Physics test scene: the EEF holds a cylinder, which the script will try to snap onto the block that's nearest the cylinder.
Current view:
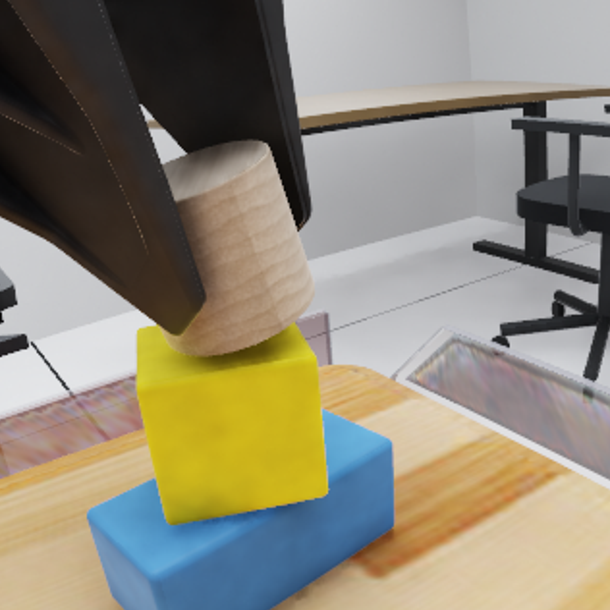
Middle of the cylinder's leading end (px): (239, 310)
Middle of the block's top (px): (217, 339)
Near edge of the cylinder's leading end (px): (248, 348)
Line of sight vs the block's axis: 68.2 degrees
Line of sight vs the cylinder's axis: 64.3 degrees
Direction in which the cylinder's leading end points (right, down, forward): [0.30, 0.80, 0.51]
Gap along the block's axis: 5 mm
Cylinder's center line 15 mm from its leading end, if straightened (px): (229, 235)
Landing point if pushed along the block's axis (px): (242, 335)
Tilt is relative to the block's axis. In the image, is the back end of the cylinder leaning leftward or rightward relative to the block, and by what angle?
Leftward, 12.5°
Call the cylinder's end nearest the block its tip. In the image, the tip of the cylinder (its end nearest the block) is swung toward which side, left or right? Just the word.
right
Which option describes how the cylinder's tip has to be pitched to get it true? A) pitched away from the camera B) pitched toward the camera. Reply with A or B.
B
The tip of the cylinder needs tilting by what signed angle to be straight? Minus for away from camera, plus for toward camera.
+6.4°
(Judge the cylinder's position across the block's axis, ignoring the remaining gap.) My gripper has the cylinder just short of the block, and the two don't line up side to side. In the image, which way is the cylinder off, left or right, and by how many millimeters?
Right, 5 mm
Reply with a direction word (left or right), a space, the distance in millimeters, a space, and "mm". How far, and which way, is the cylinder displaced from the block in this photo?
right 5 mm
